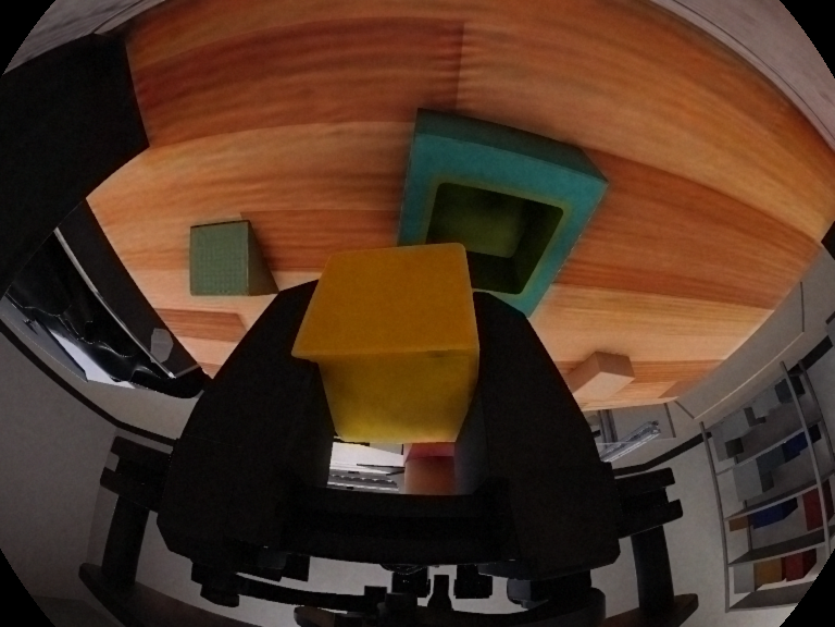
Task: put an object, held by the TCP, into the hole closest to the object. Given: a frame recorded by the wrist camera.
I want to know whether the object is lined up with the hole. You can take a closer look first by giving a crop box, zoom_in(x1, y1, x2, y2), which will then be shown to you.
zoom_in(180, 30, 670, 520)
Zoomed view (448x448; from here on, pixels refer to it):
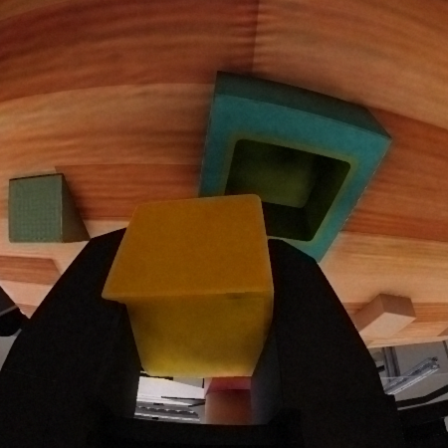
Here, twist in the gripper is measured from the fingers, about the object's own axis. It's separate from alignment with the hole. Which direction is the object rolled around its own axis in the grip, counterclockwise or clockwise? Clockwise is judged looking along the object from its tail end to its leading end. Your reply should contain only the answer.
Counterclockwise
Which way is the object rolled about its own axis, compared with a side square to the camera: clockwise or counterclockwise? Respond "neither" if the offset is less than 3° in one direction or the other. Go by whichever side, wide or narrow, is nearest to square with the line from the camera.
Counterclockwise
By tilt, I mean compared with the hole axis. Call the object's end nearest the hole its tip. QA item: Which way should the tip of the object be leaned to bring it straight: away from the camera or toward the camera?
The tip should be leaned 8° toward the camera.
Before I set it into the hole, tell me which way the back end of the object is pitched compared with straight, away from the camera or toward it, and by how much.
Toward the camera by 8°
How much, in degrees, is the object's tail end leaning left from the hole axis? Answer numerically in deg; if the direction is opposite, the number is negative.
-1
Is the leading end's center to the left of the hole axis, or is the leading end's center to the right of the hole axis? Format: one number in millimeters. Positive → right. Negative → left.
-21.4
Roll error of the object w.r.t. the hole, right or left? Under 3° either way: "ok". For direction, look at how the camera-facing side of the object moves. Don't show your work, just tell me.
Left
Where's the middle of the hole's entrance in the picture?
(280, 197)
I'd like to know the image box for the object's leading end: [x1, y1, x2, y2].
[134, 191, 262, 287]
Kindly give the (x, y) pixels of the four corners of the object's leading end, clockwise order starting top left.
(134, 202), (260, 191), (262, 282), (163, 287)
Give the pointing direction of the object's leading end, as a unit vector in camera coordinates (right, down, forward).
[0.03, -0.68, 0.73]
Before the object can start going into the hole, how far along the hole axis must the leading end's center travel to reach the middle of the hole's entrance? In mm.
19.0 mm
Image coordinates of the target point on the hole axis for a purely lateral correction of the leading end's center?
(288, 245)
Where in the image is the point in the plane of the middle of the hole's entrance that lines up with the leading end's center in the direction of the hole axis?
(208, 198)
